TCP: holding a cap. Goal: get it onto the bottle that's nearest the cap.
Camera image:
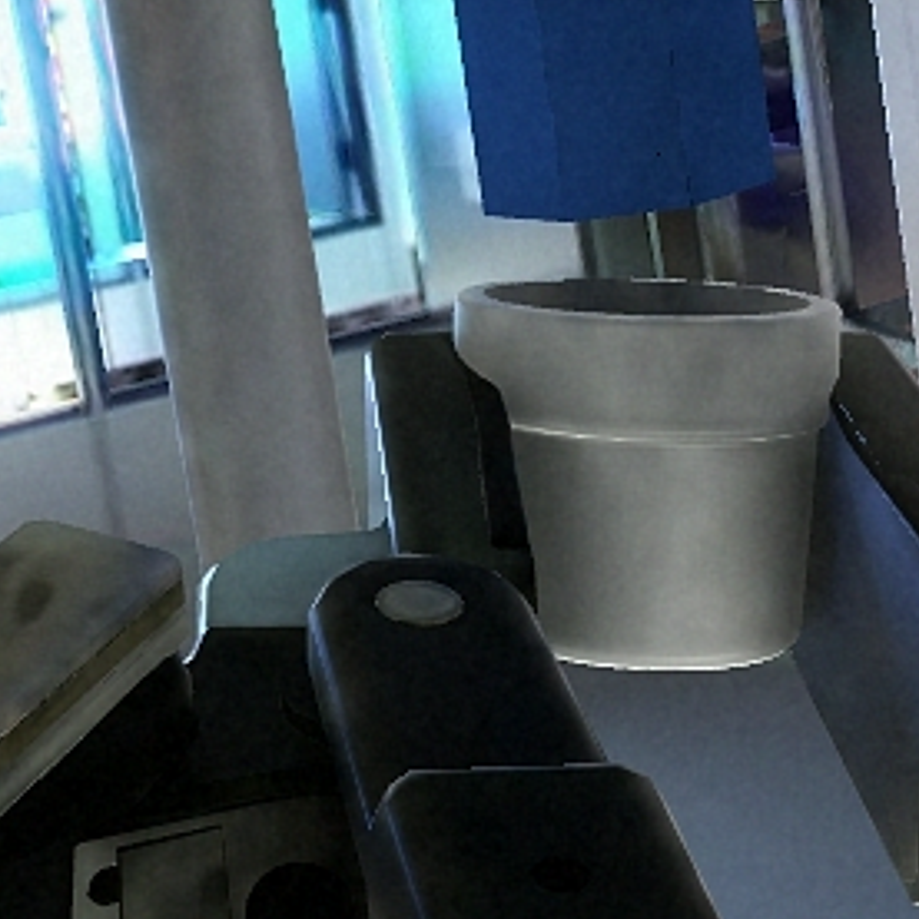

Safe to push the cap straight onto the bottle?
Not yet. Tilt the cap's rear end 9 degrees right and 7 degrees to the far side, pivoting on its leading end. Then guide it straight on.
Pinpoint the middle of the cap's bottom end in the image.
(644,296)
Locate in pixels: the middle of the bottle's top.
(628,187)
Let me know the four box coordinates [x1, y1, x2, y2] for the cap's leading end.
[454, 277, 841, 320]
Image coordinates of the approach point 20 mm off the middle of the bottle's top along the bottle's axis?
(669,473)
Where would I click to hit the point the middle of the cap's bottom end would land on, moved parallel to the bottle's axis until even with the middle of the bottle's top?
(628,188)
